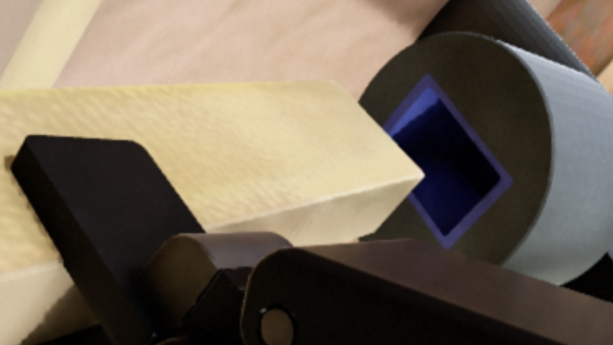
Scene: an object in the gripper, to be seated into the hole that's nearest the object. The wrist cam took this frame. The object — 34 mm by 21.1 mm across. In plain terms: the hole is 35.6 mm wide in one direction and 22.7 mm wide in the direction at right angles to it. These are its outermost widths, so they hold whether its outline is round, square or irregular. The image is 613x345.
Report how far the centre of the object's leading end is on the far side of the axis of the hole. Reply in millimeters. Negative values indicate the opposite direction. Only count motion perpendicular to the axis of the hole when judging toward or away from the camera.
+3.9
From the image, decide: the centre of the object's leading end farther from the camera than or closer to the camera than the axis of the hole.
Farther
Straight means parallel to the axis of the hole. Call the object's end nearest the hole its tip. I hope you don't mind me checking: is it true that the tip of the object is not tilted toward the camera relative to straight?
Yes
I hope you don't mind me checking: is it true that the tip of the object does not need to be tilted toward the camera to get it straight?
No
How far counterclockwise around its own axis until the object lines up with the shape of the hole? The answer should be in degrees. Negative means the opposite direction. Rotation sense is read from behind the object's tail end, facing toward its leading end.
-0.4
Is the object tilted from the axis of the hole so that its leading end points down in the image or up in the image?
Up
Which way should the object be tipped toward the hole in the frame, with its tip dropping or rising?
dropping
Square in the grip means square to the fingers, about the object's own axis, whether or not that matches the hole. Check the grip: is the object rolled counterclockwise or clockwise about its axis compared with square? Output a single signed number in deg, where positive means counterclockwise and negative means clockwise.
-1.5
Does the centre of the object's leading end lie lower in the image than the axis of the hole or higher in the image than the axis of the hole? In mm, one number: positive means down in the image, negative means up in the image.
+2.8
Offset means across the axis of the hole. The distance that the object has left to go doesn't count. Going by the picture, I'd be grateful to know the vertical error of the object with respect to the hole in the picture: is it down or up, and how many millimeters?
Down, 2.8 mm
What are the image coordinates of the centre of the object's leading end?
x=354, y=156
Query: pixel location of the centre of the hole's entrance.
x=436, y=160
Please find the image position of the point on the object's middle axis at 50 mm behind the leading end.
x=239, y=176
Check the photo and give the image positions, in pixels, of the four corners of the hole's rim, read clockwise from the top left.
x=429, y=85, x=502, y=178, x=444, y=237, x=378, y=144
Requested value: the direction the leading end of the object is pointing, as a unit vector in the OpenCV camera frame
[0.53, -0.18, 0.83]
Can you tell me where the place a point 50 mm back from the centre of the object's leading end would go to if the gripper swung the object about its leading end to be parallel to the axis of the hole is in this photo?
x=200, y=128
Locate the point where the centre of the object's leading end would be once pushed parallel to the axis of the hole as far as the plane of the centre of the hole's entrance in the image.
x=423, y=168
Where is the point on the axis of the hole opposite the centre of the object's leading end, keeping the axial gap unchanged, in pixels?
x=367, y=147
